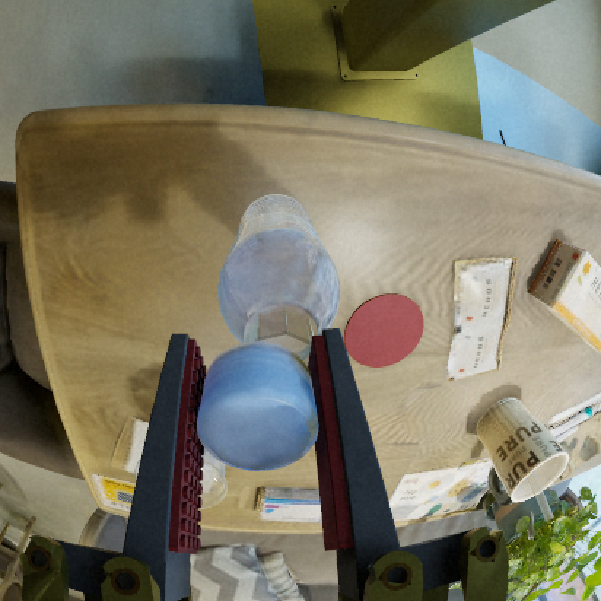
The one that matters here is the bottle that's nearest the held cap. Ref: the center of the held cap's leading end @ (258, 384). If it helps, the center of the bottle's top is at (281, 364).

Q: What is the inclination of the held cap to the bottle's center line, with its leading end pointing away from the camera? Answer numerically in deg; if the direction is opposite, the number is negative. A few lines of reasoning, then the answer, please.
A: Leading end at (258, 384)
20 mm back along its center line: (257, 431)
If it were straight, that would be at (256, 431)
The difference has a component of 0.1 px nearer to the camera
At about 2.64 px/mm, that's 0.1 / 2.64 = 0.0 mm
Its rear end leans asin(0.0 / 20) = 0° that way
=> 0

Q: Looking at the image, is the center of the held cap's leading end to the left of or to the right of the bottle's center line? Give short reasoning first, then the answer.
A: Leading end at (258, 384), bottle at (281, 364)
Gap along the axis ≈ 14.4 mm
Pushed straight on, it lands at (259, 358)
Its miss has a component of 22.2 px to the left
Scale that way ≈ 2.97 px/mm
Offset = 22.2 / 2.97 = 7.5 mm
=> left

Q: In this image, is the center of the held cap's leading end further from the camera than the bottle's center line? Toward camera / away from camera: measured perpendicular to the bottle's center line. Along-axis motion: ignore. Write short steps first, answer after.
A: Leading end at (258, 384), bottle at (281, 364)
Gap along the axis ≈ 14.4 mm
Pushed straight on, it lands at (259, 358)
Its miss has a component of 6.0 px nearer to the camera
Scale that way ≈ 2.41 px/mm
Offset = 6.0 / 2.41 = 2.5 mm
=> no

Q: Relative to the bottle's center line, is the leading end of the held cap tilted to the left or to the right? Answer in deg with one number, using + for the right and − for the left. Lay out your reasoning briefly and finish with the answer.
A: Leading end at (258, 384)
20 mm back along its center line: (257, 431)
If it were straight, that would be at (256, 431)
The difference has a component of 1.2 px to the right
At about 3.94 px/mm, that's 1.2 / 3.94 = 0.3 mm
Its rear end leans asin(0.3 / 20) = 1° that way, so its leading end points to the left
=> -1

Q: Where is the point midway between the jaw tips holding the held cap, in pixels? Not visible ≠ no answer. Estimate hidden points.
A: (257, 363)

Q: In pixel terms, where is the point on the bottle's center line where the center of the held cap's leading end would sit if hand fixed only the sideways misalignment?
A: (283, 390)

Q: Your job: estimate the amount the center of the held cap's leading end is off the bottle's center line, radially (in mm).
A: 7.9 mm

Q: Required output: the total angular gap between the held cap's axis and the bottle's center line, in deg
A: 1°
